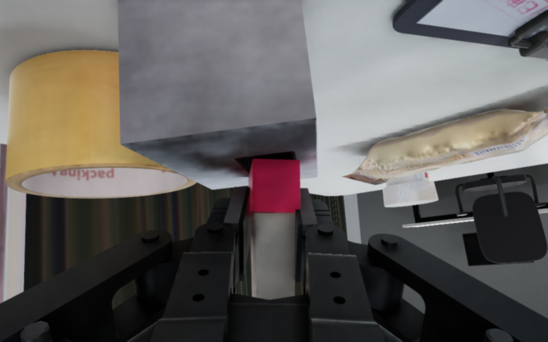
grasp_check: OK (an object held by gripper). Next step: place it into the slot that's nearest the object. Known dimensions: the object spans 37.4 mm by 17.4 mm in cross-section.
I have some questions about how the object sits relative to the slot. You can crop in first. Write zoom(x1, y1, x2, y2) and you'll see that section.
zoom(160, 110, 370, 320)
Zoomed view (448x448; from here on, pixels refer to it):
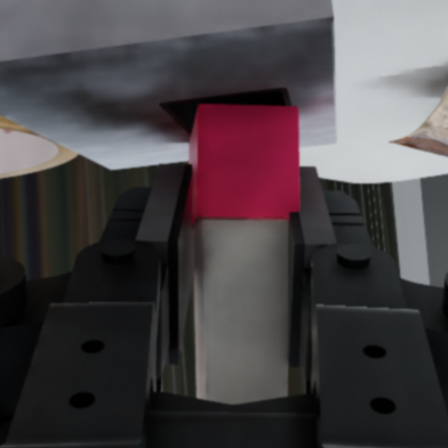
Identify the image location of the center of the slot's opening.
(238, 120)
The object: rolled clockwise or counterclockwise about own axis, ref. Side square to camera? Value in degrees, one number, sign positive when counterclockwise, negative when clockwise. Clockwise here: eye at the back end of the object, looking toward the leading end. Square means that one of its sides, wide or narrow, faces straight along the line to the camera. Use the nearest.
-5.8
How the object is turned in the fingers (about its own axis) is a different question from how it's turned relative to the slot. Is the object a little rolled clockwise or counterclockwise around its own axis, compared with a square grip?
clockwise
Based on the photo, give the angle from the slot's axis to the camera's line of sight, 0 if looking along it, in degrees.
77.9
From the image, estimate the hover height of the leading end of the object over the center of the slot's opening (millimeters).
1
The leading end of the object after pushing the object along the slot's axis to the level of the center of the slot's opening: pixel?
(237, 120)
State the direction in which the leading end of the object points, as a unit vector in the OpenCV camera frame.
[0.00, -0.98, 0.20]
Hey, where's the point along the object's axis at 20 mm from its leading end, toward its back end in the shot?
(237, 230)
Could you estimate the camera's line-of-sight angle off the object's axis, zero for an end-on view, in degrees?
78.3
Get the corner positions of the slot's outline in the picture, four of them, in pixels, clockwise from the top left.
(166, 105), (281, 90), (294, 133), (204, 144)
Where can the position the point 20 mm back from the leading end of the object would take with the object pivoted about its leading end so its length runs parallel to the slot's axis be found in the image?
(248, 229)
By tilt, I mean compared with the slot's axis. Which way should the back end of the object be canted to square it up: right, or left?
It should be canted right.
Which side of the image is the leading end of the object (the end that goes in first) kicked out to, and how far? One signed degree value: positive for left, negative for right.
-5.8°
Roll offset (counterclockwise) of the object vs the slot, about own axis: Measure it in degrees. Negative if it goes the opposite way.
-13.1
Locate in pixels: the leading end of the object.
(238, 126)
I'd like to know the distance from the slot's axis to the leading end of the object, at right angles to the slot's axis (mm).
0
